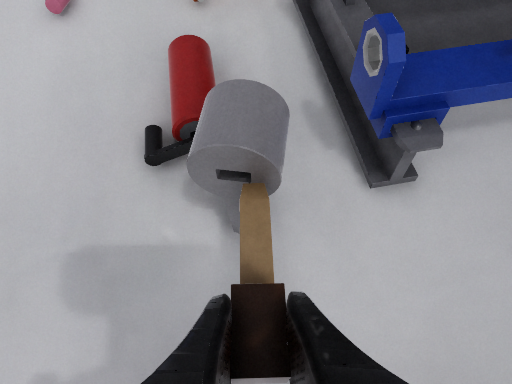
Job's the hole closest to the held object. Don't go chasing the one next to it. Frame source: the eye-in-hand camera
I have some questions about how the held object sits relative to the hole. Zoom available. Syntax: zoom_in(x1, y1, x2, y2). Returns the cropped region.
zoom_in(170, 150, 300, 280)
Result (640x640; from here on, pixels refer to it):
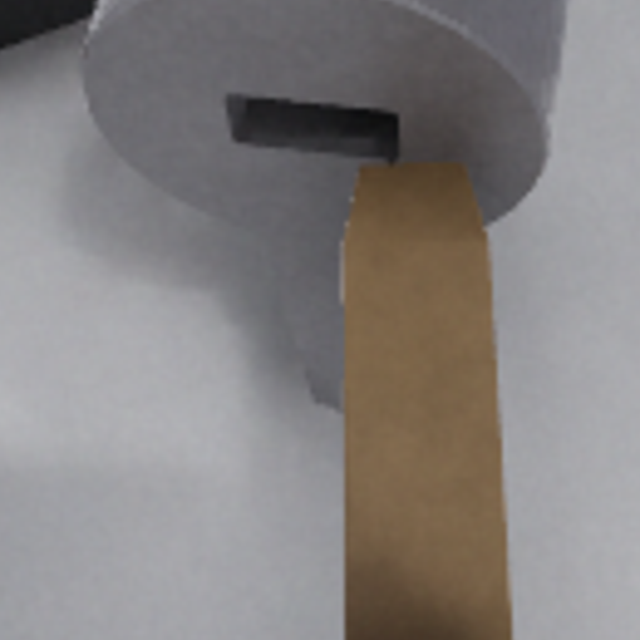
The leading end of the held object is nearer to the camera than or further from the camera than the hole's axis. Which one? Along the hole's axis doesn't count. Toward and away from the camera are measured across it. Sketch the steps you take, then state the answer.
Leading end at (412, 168), hole at (313, 128)
Gap along the axis ≈ 1.3 mm
Pushed straight in, it lands at (414, 155)
Its miss has a component of 8.1 px further from the camera
Scale that way ≈ 6.41 px/mm
Offset = 8.1 / 6.41 = 1.3 mm
Answer: further
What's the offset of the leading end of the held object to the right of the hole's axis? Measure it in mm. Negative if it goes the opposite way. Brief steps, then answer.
Leading end at (412, 168), hole at (313, 128)
Gap along the axis ≈ 1.3 mm
Pushed straight in, it lands at (414, 155)
Its miss has a component of 104.3 px to the right
Scale that way ≈ 11.76 px/mm
Offset = 104.3 / 11.76 = 8.9 mm
Answer: 8.9
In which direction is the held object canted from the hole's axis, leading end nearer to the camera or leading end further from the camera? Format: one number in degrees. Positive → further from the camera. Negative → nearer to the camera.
4
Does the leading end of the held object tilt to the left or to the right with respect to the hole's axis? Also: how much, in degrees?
9° left
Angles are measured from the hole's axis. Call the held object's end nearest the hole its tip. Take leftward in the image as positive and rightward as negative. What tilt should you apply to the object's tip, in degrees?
-9°
